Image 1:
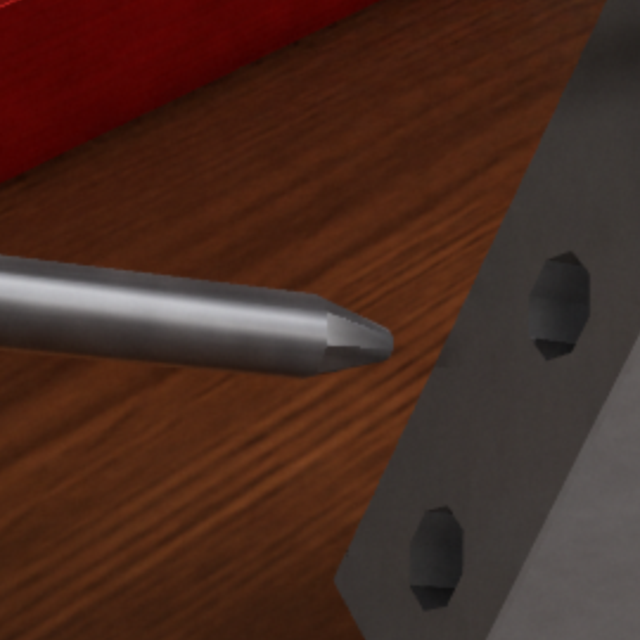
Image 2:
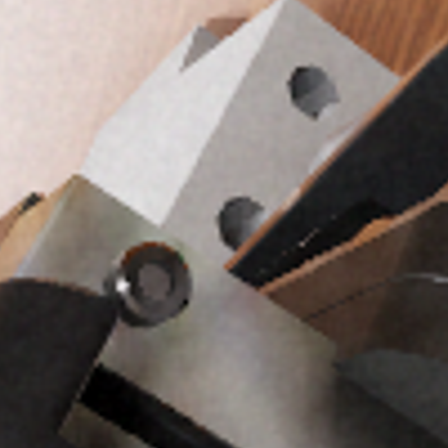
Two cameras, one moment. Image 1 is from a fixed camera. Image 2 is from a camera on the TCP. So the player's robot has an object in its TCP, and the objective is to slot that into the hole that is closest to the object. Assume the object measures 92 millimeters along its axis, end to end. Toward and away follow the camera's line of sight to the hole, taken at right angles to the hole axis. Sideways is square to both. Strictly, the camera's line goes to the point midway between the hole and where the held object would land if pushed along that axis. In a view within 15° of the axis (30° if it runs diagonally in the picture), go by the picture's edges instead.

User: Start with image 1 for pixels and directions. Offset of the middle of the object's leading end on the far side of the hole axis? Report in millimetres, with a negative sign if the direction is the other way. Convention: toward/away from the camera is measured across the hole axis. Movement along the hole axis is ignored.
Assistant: 5.3
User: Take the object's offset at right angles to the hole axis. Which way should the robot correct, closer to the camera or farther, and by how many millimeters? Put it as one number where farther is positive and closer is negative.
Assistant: -5.3 mm
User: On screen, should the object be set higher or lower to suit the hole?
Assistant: higher
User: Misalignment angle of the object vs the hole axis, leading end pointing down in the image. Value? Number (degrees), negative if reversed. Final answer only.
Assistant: -1
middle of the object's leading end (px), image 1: (388, 345)
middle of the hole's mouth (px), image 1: (559, 305)
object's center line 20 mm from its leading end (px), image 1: (163, 321)
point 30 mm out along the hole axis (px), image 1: (238, 253)
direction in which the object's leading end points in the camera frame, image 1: [0.76, 0.13, 0.64]
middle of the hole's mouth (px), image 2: (244, 225)
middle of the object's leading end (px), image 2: (315, 171)
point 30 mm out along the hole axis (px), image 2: (347, 170)
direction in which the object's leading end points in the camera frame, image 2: [-0.56, 0.36, 0.75]
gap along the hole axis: 12.7 mm
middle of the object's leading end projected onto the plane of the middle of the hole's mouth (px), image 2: (274, 194)
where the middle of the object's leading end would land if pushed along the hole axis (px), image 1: (515, 363)
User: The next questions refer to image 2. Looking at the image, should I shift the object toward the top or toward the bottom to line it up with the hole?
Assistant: Shift it toward the bottom of the image.
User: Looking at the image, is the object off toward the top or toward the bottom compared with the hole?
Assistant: It's off toward the top of the image.
